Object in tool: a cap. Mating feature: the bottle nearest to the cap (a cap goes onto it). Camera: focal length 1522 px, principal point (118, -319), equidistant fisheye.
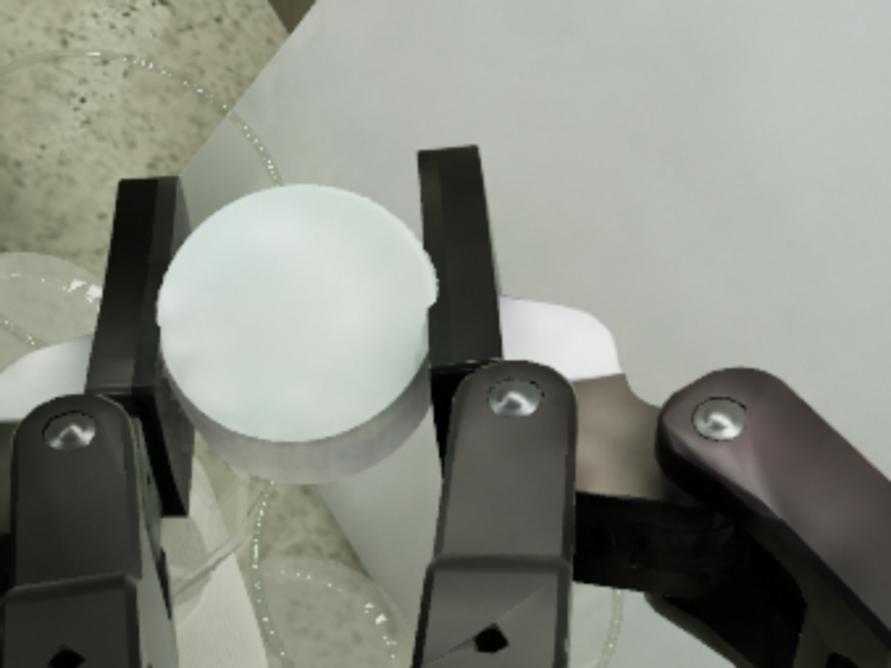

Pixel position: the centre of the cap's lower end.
(309, 358)
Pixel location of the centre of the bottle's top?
(162, 492)
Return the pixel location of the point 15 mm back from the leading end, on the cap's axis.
(296, 315)
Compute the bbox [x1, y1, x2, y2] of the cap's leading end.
[177, 238, 442, 485]
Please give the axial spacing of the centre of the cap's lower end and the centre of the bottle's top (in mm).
38.2 mm
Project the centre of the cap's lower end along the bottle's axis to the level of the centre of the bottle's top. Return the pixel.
(207, 477)
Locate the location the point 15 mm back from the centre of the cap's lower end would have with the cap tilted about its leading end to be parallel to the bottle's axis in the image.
(358, 298)
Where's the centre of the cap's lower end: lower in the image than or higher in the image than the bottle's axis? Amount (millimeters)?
Higher, 2.8 mm
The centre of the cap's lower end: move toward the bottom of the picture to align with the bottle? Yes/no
Yes
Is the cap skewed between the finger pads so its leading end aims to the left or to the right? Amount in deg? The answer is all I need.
0 degrees
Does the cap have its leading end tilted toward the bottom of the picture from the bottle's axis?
No
